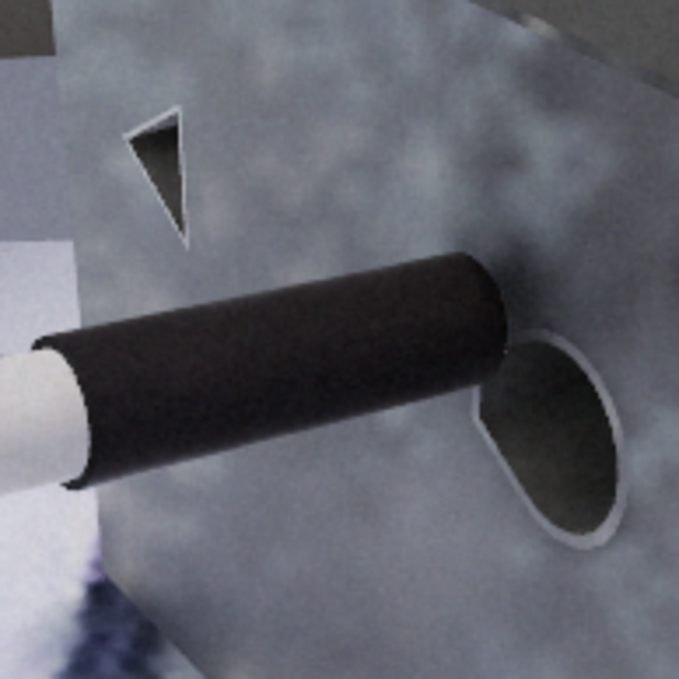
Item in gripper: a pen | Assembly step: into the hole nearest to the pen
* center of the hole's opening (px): [546, 431]
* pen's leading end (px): [466, 312]
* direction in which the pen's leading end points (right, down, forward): [0.92, -0.24, 0.31]
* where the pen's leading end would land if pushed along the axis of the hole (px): [489, 304]
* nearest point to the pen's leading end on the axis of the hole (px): [523, 439]
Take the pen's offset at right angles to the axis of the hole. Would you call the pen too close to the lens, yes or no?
No
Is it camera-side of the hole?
No.
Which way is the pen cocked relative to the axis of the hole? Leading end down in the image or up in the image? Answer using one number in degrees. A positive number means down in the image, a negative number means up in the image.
4
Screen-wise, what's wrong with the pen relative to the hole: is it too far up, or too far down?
It's too far up on the screen.
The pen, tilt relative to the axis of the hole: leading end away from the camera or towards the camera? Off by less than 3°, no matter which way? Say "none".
away
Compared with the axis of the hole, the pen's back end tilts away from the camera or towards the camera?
towards
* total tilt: 6°
